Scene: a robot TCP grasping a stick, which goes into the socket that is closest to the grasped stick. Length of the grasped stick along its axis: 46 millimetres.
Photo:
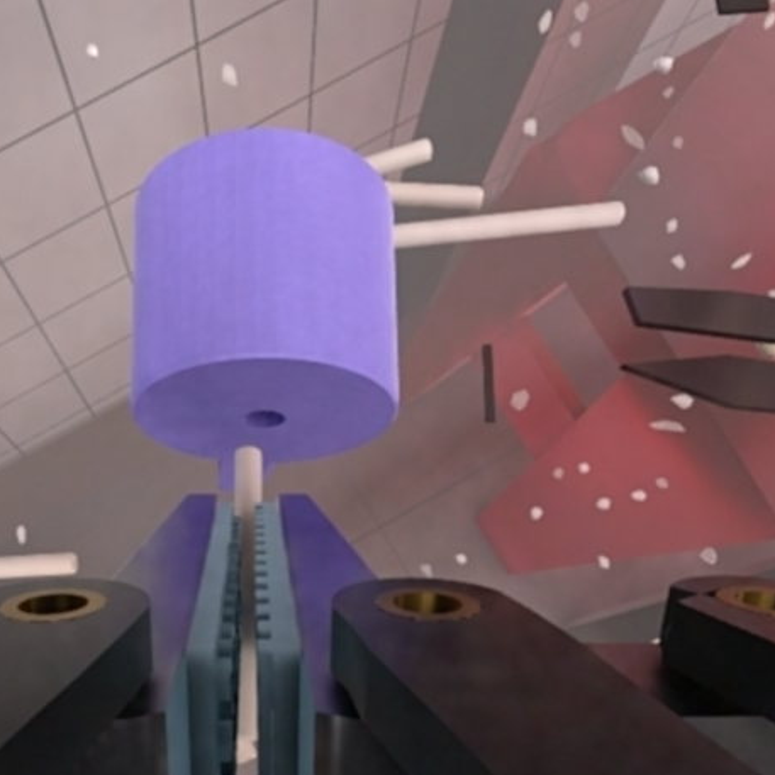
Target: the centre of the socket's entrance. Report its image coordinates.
(264, 419)
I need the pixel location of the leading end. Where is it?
(248, 449)
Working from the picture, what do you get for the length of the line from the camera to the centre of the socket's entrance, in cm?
12.9 cm
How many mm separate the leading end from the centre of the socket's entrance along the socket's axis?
5 mm
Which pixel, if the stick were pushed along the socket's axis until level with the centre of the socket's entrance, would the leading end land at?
(248, 419)
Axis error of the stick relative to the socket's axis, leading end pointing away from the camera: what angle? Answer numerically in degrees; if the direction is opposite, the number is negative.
5
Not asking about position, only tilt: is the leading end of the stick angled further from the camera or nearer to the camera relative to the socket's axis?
Further
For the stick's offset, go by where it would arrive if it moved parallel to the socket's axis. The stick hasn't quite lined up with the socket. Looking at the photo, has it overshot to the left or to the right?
It has overshot to the left.
